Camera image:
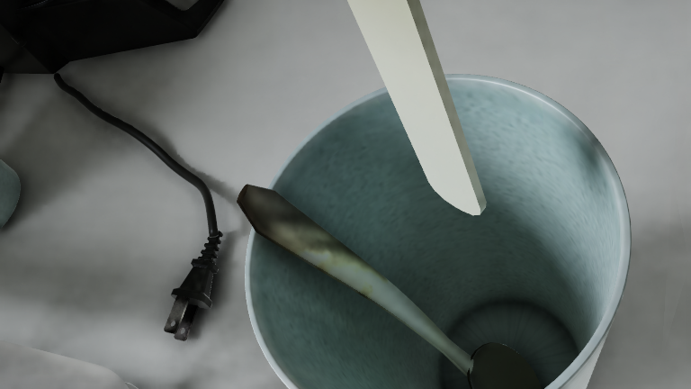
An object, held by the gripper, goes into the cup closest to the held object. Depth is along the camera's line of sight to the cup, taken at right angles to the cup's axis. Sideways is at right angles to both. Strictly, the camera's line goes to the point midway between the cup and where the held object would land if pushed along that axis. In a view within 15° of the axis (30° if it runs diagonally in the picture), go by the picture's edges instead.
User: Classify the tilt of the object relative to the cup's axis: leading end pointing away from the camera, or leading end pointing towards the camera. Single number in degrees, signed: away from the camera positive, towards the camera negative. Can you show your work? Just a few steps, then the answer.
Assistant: If it were straight, the object would be seen about 29° from end-on
It's seen about 33° from end-on
Its tail end leans 33 - 29 = 4° away from the camera, so its leading end points towards the camera
Answer: -4
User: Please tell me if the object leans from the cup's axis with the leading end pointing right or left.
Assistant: Left
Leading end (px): (462, 205)
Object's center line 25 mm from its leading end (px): (436, 140)
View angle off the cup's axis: 29 degrees
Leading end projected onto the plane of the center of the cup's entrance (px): (464, 209)
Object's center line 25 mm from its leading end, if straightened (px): (433, 147)
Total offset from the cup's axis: 11.9 mm
